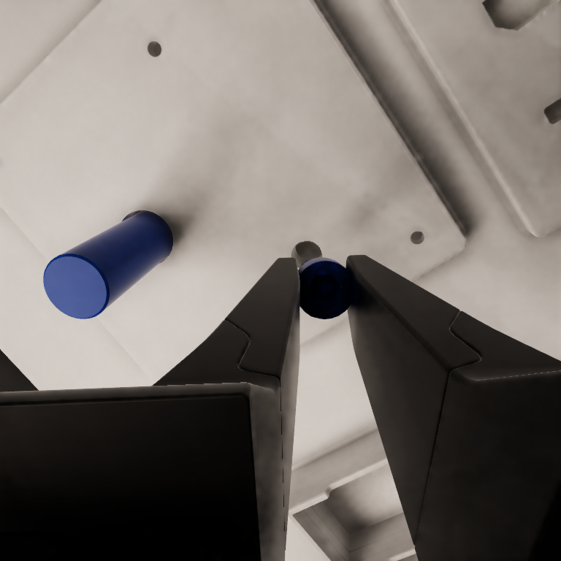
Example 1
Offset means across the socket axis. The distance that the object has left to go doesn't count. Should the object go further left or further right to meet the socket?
left
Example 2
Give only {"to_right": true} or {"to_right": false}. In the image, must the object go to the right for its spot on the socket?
{"to_right": false}
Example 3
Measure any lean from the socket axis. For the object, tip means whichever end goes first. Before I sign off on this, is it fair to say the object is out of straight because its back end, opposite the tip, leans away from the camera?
No
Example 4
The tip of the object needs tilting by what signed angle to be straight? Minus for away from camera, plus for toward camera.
+15°
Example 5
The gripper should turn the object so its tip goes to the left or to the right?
So the tip goes to the right.
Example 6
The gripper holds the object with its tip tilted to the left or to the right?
The tip is tilted to the left.
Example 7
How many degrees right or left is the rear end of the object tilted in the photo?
6° right.
